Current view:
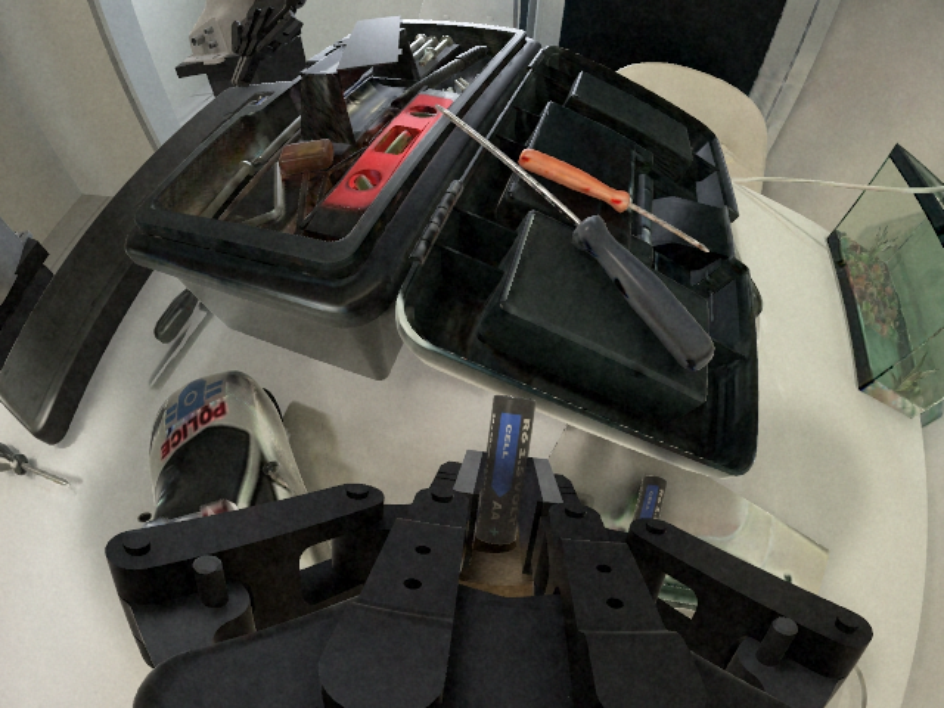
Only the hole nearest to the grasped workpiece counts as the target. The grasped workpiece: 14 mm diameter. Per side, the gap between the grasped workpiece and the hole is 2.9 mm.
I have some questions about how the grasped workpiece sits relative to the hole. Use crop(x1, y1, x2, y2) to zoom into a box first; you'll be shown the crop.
crop(360, 390, 580, 610)
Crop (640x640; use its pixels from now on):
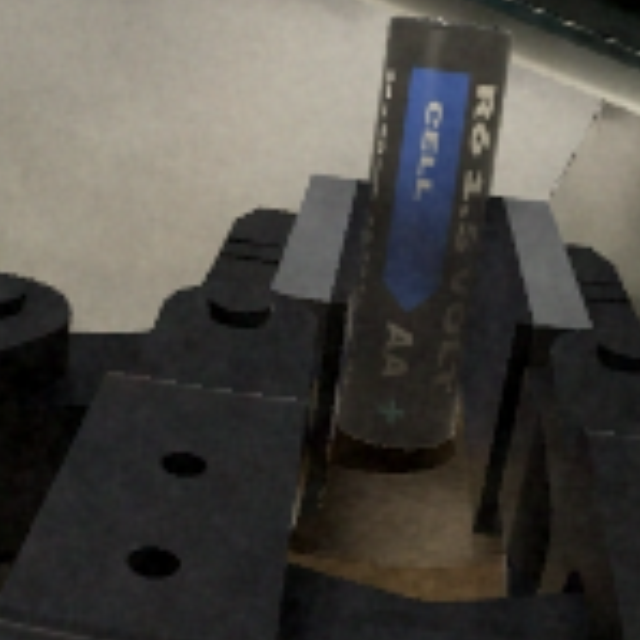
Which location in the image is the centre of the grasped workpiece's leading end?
x=392, y=436
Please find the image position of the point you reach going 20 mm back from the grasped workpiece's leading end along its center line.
x=416, y=275
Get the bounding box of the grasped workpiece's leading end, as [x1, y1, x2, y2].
[332, 415, 451, 458]
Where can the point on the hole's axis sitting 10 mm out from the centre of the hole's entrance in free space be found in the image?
x=382, y=364
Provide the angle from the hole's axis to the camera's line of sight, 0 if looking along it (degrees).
69 degrees
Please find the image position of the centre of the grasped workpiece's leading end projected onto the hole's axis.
x=374, y=425
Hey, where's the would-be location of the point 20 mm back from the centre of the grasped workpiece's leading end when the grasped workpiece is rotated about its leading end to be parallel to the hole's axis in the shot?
x=412, y=275
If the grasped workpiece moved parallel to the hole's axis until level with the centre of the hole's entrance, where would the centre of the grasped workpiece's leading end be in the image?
x=390, y=451
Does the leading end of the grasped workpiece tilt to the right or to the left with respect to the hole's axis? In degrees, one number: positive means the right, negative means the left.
-1
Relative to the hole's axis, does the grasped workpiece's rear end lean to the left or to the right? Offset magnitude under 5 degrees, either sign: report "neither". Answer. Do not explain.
neither
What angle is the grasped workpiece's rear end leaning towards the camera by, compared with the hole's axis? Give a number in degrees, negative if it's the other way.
-1
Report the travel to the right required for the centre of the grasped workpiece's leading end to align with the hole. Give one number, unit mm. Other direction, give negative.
-2
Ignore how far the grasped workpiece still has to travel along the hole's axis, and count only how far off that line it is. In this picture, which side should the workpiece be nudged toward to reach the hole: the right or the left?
It should be nudged toward the left.
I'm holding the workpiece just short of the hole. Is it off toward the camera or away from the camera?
It's off toward the camera.
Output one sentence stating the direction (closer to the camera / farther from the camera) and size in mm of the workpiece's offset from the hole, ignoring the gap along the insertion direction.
The workpiece is 3 mm closer to the camera.
